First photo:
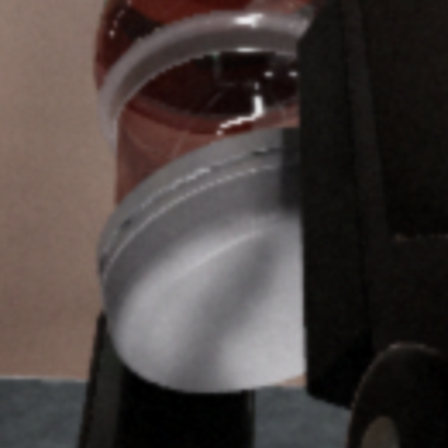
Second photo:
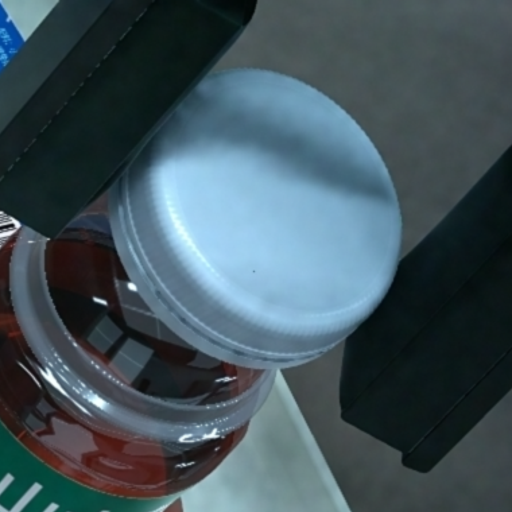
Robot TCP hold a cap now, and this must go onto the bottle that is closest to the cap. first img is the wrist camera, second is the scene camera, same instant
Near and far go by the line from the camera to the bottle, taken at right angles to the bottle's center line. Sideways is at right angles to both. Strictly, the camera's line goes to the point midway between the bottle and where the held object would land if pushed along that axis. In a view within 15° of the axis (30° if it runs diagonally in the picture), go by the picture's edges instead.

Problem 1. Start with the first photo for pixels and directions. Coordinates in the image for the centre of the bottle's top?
[243, 195]
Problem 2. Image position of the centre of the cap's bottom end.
[250, 227]
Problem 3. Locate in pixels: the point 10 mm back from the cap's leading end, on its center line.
[270, 299]
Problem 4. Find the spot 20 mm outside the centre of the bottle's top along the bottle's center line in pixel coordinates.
[254, 339]
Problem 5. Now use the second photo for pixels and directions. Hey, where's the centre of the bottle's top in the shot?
[192, 255]
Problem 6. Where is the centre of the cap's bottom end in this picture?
[238, 231]
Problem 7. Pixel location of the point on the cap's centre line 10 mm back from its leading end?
[276, 201]
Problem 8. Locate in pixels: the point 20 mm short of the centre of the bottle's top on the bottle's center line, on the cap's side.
[262, 173]
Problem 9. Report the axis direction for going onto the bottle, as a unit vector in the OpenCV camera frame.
[-0.45, 0.53, 0.72]
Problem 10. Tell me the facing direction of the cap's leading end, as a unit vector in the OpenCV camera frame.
[-0.48, 0.38, 0.79]
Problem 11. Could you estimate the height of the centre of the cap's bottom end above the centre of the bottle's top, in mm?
7.1 mm
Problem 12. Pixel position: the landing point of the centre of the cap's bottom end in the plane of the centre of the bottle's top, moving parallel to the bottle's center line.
[214, 259]
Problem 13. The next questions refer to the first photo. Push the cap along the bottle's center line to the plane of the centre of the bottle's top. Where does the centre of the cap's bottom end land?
[246, 180]
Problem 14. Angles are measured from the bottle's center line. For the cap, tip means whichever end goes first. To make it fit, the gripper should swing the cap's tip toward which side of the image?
Right
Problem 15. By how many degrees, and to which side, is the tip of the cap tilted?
10° to the left
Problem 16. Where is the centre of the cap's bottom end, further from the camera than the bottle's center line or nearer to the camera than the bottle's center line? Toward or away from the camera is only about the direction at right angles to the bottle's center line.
Nearer
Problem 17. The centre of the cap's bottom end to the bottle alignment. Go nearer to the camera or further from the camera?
Further
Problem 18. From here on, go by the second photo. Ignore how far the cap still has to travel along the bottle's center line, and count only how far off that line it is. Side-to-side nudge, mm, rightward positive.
-2.6 mm
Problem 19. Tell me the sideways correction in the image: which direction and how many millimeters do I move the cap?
Left, 2.6 mm
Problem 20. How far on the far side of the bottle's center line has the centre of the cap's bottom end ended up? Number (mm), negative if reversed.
2.2
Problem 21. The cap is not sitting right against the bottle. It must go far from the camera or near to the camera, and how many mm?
Near to the camera, by 2.2 mm.
